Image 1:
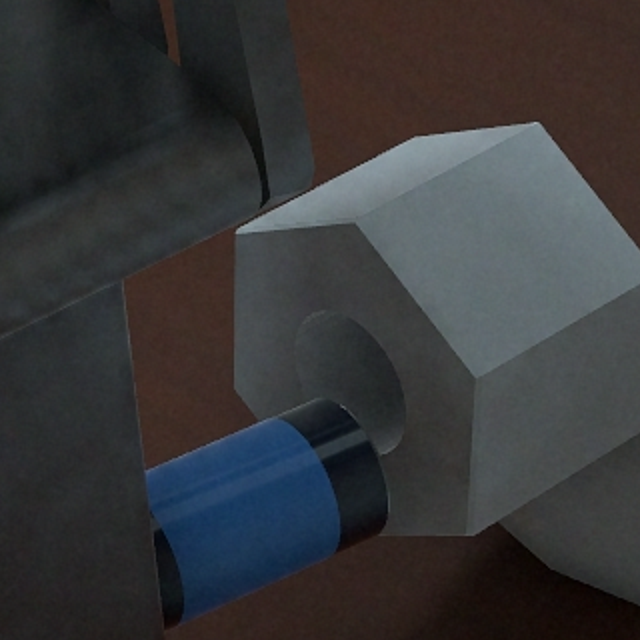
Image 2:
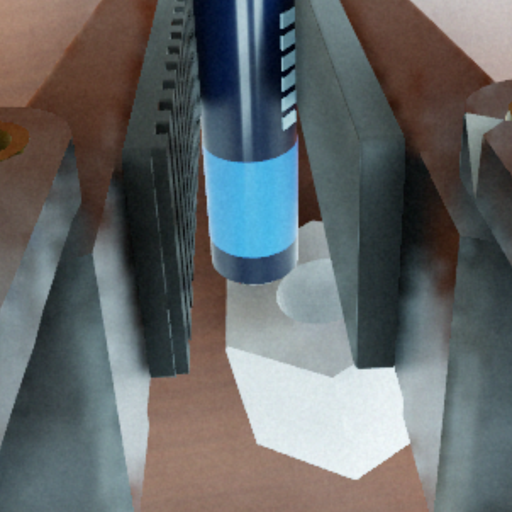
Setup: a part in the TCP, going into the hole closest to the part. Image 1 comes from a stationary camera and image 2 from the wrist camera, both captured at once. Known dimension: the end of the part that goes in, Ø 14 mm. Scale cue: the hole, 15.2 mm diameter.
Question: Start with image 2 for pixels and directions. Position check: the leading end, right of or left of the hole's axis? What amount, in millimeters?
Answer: 9.6 mm left
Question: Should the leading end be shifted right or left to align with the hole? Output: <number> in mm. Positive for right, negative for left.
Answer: 9.6
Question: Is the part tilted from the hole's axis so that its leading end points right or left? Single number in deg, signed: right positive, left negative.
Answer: -10
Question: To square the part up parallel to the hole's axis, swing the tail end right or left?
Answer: Left
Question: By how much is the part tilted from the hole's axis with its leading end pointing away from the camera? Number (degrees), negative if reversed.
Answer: -1
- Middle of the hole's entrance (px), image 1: (349, 383)
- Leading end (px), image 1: (362, 460)
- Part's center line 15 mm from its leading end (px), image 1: (228, 519)
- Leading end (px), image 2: (255, 265)
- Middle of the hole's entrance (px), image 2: (321, 290)
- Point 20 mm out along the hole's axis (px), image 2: (300, 196)
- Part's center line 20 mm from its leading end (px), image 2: (250, 162)
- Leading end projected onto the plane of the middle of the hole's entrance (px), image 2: (264, 300)
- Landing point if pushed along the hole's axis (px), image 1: (421, 425)
